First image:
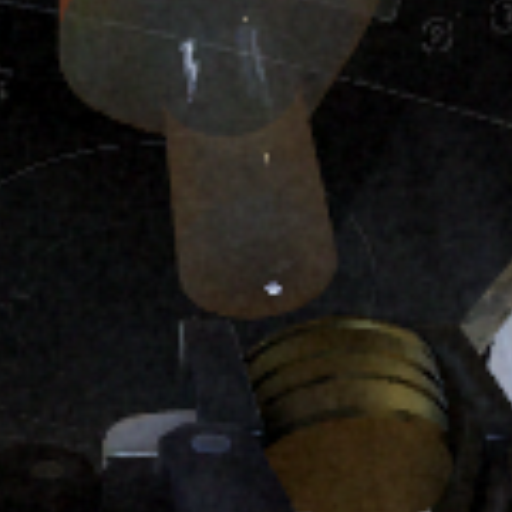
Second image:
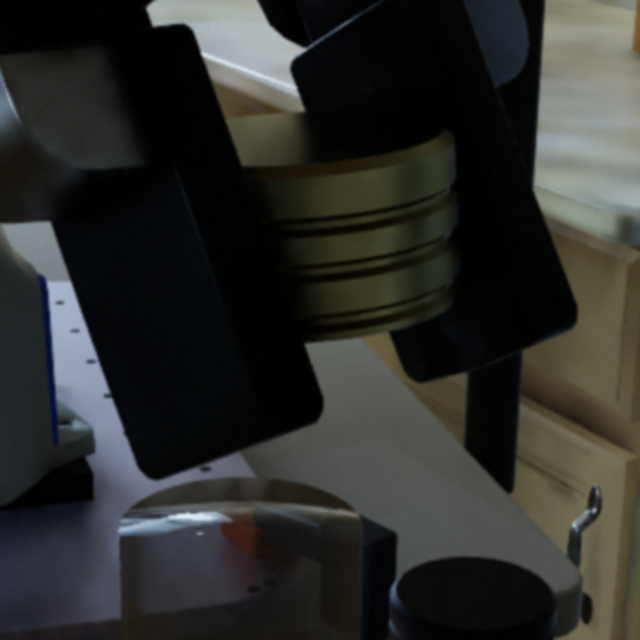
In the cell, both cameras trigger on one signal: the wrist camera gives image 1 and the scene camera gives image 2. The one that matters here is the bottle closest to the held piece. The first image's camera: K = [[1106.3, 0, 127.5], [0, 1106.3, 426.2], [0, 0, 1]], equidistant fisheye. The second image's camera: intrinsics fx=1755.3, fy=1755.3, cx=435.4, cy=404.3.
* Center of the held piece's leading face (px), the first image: (332, 389)
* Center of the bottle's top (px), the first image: (258, 268)
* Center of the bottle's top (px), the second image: (241, 526)
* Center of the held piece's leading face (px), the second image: (307, 300)
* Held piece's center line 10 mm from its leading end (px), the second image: (300, 202)
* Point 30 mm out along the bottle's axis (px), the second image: (241, 243)
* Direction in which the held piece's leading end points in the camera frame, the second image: [0.05, 0.94, 0.33]
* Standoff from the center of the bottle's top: 23 mm
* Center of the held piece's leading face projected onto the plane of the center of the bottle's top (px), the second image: (304, 504)
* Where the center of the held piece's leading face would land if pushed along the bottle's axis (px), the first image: (311, 270)
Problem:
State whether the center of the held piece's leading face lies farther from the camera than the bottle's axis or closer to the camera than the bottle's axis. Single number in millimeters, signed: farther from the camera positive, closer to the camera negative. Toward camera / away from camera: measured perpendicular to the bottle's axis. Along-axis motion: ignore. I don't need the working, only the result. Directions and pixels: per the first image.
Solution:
2
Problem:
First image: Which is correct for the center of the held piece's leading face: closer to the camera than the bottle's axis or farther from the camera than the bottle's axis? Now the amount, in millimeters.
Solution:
2 mm farther
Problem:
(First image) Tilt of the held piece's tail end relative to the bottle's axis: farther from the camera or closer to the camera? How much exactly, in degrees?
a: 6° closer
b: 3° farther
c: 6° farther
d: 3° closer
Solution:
a
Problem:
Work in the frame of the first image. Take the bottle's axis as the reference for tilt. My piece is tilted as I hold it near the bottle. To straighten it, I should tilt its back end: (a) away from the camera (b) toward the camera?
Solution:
a
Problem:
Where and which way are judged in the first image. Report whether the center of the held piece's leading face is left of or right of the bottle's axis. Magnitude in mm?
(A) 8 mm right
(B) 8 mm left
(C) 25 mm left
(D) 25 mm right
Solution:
A
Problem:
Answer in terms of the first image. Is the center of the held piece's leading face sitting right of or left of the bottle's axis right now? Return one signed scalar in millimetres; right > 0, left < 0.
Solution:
8
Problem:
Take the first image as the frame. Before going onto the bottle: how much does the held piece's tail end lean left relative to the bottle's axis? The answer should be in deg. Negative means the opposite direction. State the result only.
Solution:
0
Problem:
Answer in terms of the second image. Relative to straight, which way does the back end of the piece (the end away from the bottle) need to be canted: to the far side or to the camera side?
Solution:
Camera side
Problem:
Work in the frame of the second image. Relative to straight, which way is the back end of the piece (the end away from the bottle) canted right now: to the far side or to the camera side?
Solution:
Far side
